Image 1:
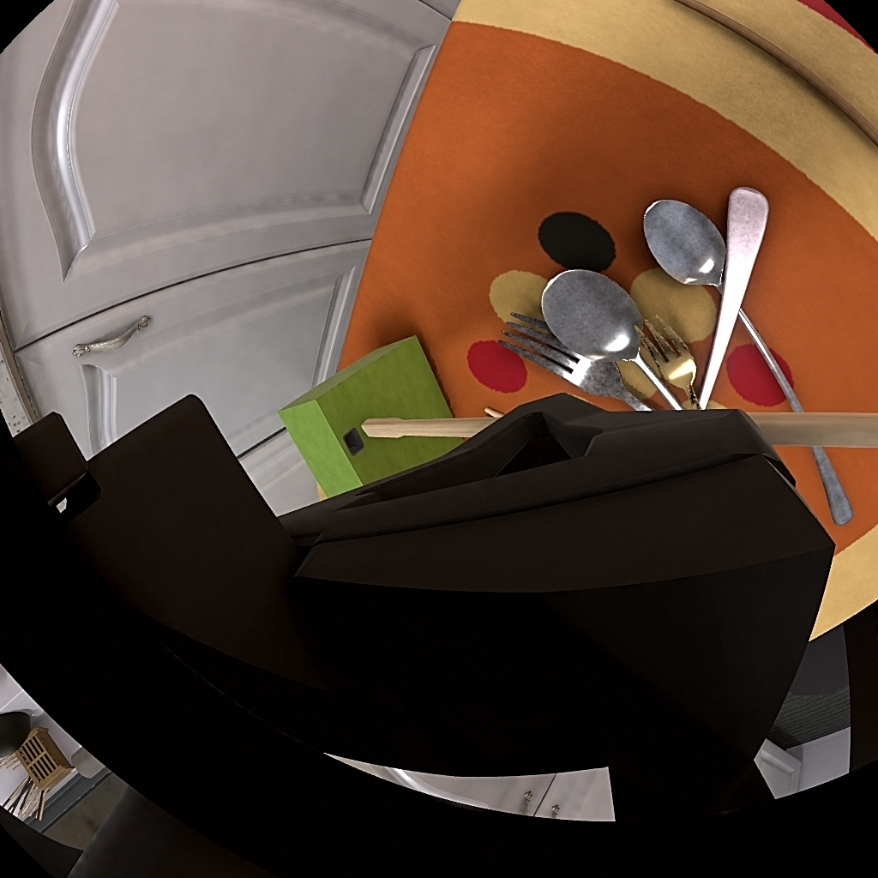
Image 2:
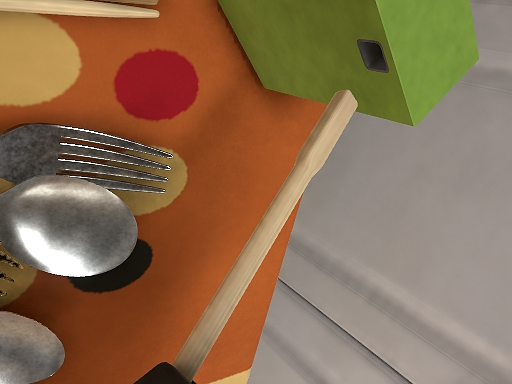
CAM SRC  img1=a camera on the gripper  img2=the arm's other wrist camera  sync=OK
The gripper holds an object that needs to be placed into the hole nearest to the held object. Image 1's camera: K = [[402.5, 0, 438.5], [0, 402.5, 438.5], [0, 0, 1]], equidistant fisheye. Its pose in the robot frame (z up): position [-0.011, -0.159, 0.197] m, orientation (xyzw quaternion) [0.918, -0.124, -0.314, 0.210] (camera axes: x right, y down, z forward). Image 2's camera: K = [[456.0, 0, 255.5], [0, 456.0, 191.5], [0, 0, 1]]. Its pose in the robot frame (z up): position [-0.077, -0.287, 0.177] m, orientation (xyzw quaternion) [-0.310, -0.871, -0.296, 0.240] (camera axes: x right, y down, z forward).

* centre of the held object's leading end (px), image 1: (367, 427)
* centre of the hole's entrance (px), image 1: (353, 441)
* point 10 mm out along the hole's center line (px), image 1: (366, 439)
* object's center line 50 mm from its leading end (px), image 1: (430, 427)
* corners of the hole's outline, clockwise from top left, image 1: (343, 437), (354, 428), (363, 445), (352, 455)
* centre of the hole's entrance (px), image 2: (372, 56)
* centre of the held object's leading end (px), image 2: (348, 97)
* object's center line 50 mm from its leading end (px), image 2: (271, 224)
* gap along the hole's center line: 13.5 mm
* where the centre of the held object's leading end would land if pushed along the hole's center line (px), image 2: (375, 70)
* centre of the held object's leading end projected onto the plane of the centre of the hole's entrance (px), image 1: (349, 431)
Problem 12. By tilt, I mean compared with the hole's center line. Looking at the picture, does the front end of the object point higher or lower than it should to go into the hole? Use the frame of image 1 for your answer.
higher
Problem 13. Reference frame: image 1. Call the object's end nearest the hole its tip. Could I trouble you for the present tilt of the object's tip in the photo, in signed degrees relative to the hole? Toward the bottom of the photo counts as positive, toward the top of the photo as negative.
-5°
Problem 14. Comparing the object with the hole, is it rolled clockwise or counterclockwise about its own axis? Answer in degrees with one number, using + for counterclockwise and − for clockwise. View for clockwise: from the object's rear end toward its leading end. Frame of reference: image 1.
10
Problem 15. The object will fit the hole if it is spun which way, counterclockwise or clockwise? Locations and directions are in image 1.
clockwise
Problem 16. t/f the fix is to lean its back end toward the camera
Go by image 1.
false
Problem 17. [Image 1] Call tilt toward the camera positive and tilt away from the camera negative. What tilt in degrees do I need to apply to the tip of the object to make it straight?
+15°
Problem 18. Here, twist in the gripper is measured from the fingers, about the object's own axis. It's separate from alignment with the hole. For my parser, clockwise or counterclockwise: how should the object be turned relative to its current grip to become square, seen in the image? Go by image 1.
clockwise
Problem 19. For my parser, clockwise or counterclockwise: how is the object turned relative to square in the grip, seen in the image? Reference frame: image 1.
counterclockwise
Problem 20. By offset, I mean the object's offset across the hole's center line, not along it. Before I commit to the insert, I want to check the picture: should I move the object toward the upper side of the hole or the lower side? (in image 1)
Move it toward the lower side in the picture.
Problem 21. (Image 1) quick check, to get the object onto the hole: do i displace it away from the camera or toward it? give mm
away from the camera, 1.3 mm
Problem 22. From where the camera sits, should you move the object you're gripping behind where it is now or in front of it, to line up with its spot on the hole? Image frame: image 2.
In front
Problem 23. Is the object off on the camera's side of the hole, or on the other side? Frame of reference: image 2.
the other side
